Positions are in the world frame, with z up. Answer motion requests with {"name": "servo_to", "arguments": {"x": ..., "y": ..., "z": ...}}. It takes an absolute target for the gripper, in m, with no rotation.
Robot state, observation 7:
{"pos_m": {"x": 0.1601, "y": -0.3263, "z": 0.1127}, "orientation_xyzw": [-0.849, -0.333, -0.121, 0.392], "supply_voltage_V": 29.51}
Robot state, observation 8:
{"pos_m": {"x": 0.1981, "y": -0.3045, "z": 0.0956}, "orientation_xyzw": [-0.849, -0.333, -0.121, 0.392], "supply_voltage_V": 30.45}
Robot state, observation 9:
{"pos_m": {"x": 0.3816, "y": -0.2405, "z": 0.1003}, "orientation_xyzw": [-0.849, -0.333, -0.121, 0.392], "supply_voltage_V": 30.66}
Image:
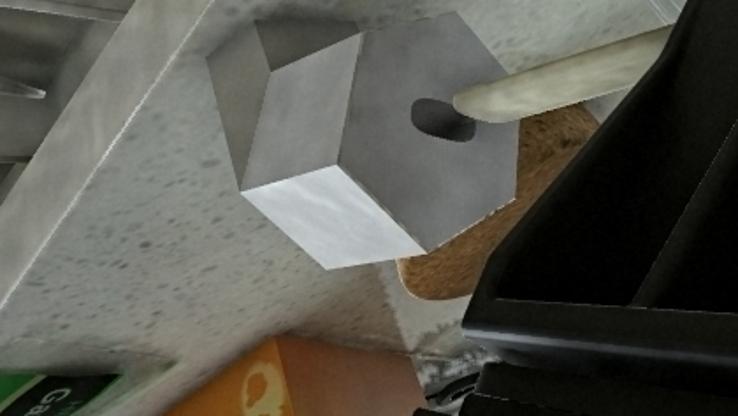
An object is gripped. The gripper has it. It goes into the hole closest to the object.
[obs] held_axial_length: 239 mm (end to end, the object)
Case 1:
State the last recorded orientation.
[-0.849, -0.333, -0.121, 0.392]
